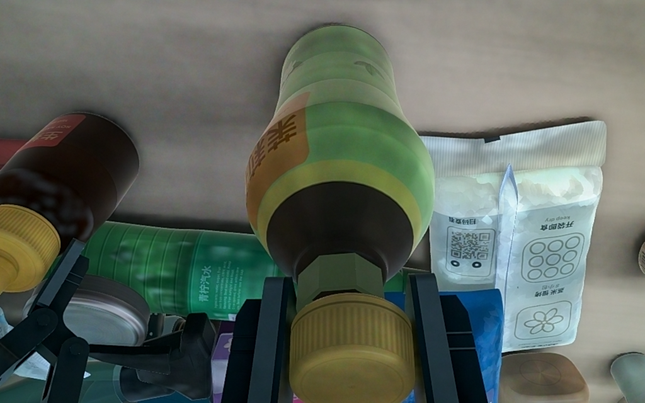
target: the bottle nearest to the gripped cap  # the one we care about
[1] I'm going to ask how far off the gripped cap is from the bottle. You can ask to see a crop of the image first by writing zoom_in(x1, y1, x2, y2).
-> zoom_in(250, 173, 480, 403)
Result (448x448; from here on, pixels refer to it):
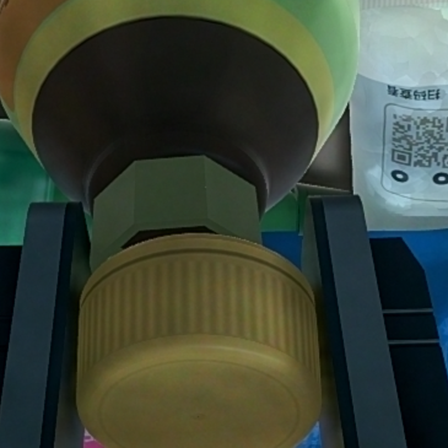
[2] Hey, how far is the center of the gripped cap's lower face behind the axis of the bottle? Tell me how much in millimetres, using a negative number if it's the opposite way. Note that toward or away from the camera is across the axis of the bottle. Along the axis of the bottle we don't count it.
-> -3.1
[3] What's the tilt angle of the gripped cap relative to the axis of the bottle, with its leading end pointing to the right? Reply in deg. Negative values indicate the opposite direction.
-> 1.1
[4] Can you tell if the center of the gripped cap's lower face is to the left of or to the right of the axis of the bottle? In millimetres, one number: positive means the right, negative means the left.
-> 2.3
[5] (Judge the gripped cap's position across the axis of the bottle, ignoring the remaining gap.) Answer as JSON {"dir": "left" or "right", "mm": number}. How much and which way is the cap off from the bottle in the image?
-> {"dir": "right", "mm": 2.3}
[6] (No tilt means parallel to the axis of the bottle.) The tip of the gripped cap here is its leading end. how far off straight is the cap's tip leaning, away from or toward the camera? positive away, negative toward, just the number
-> -4.2°
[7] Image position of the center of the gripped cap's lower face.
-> [196, 305]
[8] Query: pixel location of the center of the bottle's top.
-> [179, 281]
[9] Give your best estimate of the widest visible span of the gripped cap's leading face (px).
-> 234
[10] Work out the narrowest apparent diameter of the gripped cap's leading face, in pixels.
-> 142
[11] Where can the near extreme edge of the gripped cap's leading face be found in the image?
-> [194, 228]
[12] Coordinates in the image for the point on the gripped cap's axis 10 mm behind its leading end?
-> [198, 370]
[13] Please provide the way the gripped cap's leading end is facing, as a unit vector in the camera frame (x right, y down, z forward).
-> [0.03, -0.63, 0.77]
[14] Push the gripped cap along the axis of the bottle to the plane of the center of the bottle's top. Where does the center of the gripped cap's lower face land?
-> [194, 266]
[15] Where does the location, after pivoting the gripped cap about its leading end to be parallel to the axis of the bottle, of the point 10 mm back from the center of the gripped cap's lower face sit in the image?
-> [199, 367]
